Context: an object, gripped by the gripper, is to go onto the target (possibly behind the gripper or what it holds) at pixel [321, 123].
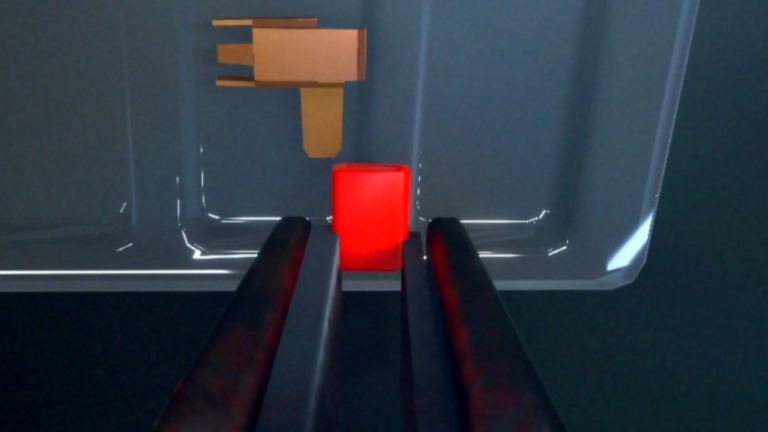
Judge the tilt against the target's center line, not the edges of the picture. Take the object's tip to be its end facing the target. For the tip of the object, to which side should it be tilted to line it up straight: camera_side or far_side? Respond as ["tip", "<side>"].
["tip", "camera_side"]

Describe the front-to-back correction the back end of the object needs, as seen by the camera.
Leaning away from the camera

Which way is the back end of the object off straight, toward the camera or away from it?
Toward the camera, by 4.6°.

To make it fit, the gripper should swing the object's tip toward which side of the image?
Left

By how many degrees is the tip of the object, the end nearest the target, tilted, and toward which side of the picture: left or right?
6.9° to the right

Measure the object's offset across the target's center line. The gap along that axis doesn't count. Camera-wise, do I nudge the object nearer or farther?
nearer

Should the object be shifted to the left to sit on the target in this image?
Yes

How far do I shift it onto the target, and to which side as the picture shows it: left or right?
2.1 mm to the left
